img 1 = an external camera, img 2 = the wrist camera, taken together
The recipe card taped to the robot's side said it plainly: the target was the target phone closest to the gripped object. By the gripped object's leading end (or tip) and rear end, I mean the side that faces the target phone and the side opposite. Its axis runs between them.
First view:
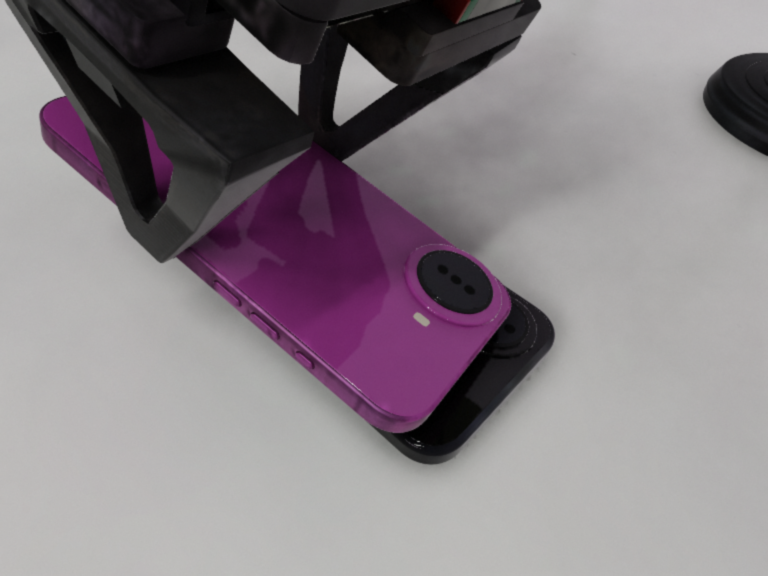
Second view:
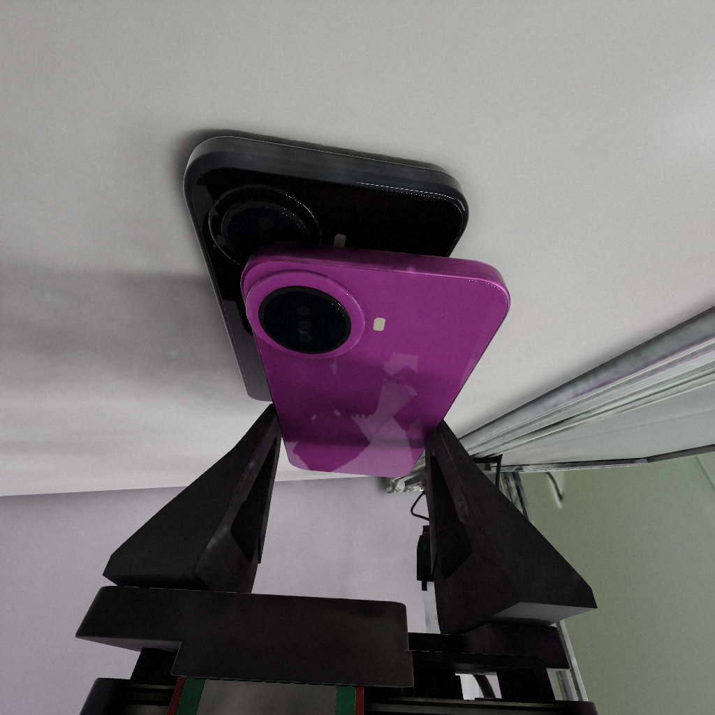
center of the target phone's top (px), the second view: [317, 343]
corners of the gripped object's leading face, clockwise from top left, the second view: [238, 234], [520, 262], [406, 466], [292, 456]
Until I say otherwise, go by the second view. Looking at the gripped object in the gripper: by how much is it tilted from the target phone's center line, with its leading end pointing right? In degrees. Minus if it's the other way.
8.0
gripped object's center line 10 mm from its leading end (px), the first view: [287, 200]
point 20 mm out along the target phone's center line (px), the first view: [344, 219]
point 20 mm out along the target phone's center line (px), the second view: [318, 387]
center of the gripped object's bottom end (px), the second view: [358, 400]
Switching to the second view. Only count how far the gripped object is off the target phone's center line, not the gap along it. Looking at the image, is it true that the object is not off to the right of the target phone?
No
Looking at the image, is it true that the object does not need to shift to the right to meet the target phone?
Yes
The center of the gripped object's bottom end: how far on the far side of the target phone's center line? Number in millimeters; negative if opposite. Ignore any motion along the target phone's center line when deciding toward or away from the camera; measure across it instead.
12.9
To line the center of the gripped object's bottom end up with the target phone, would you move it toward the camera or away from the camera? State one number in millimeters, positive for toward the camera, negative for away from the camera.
12.9
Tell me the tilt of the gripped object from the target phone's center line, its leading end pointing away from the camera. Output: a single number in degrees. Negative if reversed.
11.3
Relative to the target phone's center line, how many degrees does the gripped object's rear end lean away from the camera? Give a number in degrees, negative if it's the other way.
-11.3
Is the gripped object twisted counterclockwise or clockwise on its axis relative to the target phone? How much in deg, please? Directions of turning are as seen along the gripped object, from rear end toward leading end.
counterclockwise, 7.0°
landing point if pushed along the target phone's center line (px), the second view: [355, 355]
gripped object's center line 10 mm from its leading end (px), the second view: [357, 421]
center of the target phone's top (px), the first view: [342, 261]
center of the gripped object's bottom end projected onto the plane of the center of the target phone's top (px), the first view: [284, 271]
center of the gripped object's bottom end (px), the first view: [281, 224]
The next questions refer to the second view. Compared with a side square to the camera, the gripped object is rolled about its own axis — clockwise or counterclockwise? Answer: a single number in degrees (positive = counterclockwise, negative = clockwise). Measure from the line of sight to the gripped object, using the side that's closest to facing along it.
-2.3
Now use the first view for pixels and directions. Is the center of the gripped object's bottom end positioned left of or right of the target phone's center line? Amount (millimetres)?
left, 20.4 mm
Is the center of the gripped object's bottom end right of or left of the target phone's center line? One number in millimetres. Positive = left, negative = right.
20.4
